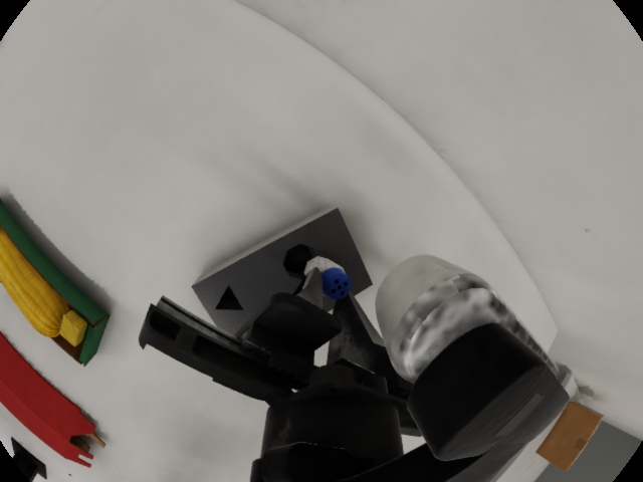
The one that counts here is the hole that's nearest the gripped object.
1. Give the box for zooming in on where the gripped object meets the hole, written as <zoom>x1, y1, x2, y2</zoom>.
<zoom>270, 220, 380, 330</zoom>
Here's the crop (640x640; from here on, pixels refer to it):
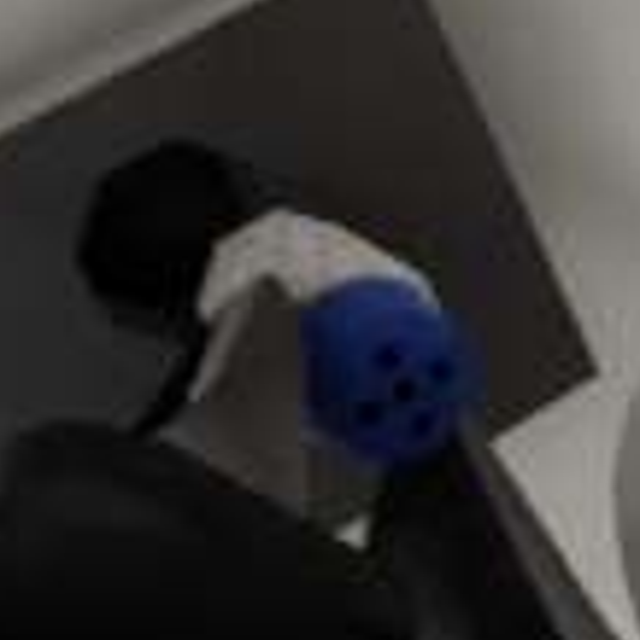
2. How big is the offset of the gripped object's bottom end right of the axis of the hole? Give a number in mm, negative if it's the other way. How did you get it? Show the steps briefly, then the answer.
Leading end at (279, 292), hole at (181, 244)
Gap along the axis ≈ 8.6 mm
Pushed straight in, it lands at (263, 280)
Its miss has a component of 81.8 px right
Scale that way ≈ 7.0 px/mm
Offset = 81.8 / 7.0 = 11.7 mm
Answer: 11.7
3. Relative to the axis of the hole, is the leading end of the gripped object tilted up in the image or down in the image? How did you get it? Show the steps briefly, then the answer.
Leading end at (279, 292)
30 mm back along its center line: (354, 351)
If it were straight, that would be at (346, 342)
The difference has a component of 10.3 px down in the image
At about 8.2 px/mm, that's 10.3 / 8.2 = 1.3 mm
Its rear end leans asin(1.3 / 30) = 2° that way, so its leading end points up in the image
Answer: up
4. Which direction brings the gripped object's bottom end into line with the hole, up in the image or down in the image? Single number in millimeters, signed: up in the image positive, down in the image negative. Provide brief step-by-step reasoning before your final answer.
Leading end at (279, 292), hole at (181, 244)
Gap along the axis ≈ 8.6 mm
Pushed straight in, it lands at (263, 280)
Its miss has a component of 39.5 px down in the image
Scale that way ≈ 6.98 px/mm
Offset = 39.5 / 6.98 = 5.7 mm
Answer: 5.7
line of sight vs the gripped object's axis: 22 degrees
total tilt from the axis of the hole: 3 degrees
